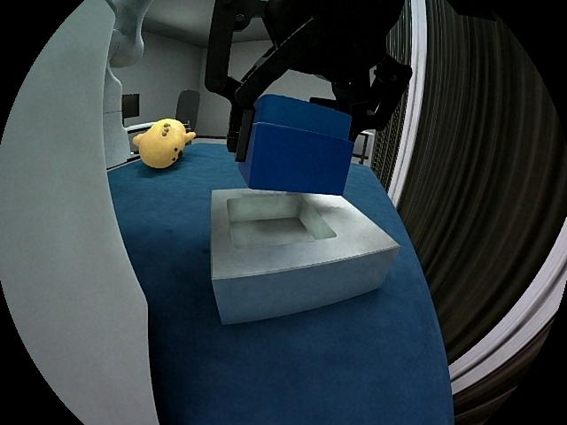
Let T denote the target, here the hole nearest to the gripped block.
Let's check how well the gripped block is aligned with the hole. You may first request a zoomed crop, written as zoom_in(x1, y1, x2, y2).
zoom_in(190, 30, 430, 270)
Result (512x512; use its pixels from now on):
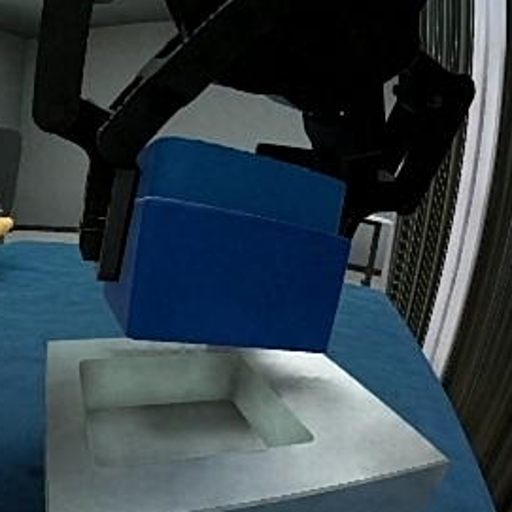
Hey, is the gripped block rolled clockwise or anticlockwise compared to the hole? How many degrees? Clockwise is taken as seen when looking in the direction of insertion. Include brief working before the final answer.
Across its bottom, its midline runs from [111, 312] to [282, 327]
Matched to the hole, that would run from [111, 311] to [282, 327]
So it's rolled about 0°
Answer: 0°
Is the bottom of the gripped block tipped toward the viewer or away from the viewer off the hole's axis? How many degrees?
toward, 7°
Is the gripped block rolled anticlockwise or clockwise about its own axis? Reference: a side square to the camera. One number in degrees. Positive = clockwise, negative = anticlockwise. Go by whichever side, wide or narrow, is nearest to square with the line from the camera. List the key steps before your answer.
Across its bottom, its midline runs from [111, 312] to [282, 327]
Square to the camera, that would run from [113, 305] to [293, 335]
So it's rolled about 21° anticlockwise
Answer: -21
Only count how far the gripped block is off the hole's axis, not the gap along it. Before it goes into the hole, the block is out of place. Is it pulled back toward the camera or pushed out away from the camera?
Pushed out
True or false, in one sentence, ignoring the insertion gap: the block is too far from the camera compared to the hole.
True, it is too far from the camera.
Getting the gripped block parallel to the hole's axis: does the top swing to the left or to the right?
left
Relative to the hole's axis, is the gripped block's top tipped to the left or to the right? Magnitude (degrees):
right, 4°
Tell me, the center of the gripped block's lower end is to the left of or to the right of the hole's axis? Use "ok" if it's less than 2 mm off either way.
right
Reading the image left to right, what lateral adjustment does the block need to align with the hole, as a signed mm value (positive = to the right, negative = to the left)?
-4.6 mm
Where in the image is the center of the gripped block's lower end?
[203, 319]
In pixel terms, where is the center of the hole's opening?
[183, 395]
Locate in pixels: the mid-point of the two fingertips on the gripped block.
[207, 278]
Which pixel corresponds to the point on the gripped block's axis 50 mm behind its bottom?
[227, 178]
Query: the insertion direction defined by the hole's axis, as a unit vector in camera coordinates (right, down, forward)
[-0.09, 0.88, 0.47]
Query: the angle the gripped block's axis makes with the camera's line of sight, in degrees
78°
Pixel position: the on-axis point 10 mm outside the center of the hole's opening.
[185, 369]
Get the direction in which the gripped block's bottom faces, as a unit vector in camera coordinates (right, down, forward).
[-0.16, 0.92, 0.36]
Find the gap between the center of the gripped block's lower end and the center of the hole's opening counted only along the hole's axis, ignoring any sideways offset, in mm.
21.7 mm
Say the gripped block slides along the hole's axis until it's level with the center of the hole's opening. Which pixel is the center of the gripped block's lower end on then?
[198, 374]
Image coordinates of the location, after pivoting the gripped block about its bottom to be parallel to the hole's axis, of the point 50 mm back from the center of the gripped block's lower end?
[217, 176]
